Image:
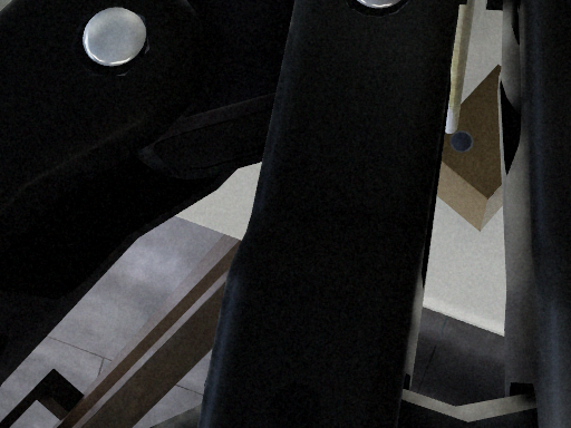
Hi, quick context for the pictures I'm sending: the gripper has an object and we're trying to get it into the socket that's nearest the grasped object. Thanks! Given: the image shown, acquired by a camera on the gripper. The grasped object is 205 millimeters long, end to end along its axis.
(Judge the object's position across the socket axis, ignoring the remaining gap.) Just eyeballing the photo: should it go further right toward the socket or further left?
It should go further right.

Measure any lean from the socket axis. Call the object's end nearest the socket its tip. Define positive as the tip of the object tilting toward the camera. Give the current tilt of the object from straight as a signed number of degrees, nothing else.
-6

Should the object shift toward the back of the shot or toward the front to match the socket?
Toward the back

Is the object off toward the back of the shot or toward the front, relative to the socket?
Toward the front

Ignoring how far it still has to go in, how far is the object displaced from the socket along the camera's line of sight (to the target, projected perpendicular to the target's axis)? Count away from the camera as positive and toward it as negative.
-3.5 mm
